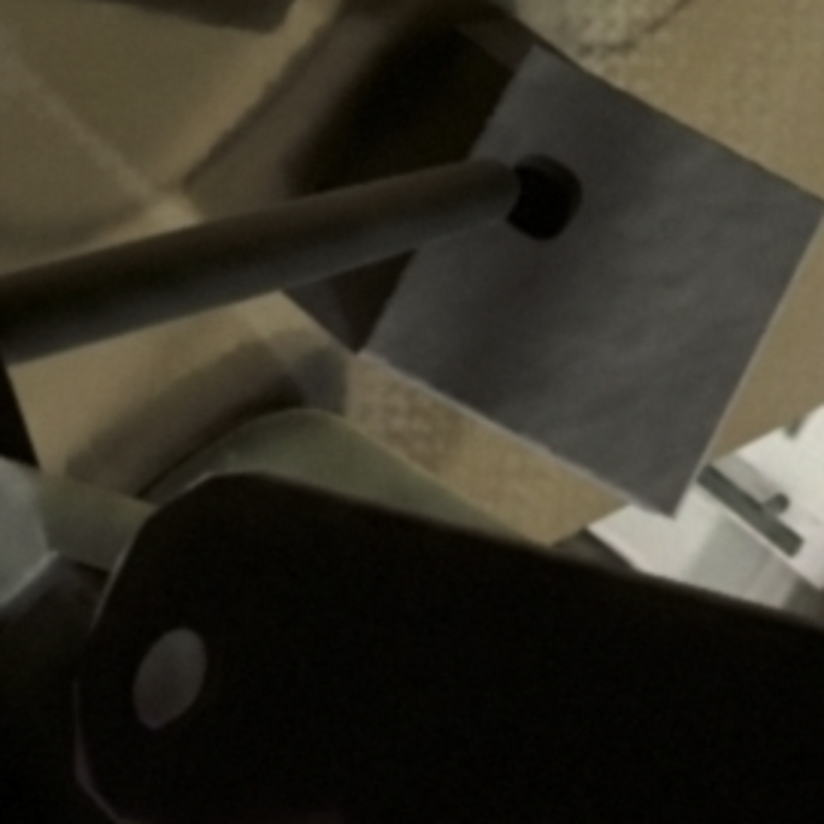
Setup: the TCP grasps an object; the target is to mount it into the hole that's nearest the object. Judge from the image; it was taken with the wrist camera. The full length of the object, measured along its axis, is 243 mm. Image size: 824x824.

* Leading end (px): [492, 188]
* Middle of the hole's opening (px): [540, 196]
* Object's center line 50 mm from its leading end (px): [364, 223]
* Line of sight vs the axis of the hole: 7°
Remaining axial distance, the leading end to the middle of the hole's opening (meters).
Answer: Unclear from nearly end-on: about 0.0000 to 0.0330 m. A look from the side would help.
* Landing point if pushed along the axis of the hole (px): [487, 195]
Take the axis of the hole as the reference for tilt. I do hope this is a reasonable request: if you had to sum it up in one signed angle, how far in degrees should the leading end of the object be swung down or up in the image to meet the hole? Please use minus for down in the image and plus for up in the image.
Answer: -9°
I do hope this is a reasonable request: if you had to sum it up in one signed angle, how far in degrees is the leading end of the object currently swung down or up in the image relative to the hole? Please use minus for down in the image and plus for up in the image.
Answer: +9°
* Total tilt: 22°
